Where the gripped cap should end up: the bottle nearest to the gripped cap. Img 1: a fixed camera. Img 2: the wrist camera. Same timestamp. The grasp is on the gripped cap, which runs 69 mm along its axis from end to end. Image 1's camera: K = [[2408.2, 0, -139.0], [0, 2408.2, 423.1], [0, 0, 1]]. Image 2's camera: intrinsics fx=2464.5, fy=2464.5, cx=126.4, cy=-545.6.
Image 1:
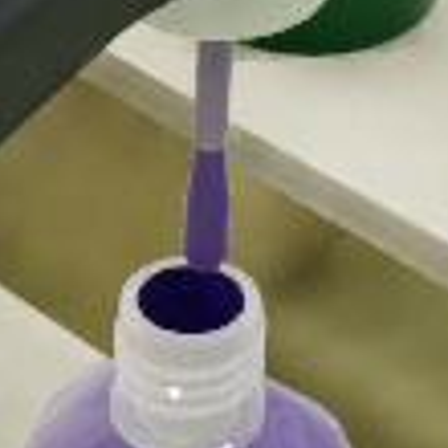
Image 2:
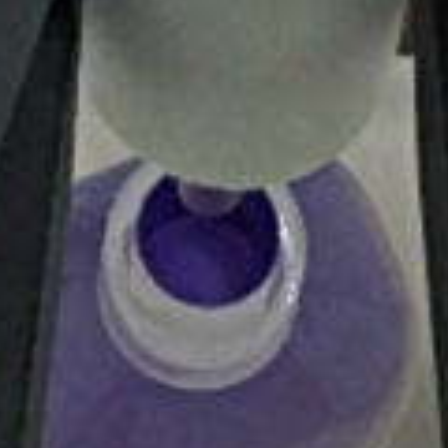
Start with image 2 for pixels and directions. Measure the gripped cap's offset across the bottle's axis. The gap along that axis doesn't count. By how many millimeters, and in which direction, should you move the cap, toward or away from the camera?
2 mm toward the camera

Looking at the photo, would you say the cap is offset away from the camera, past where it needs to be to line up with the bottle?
Yes
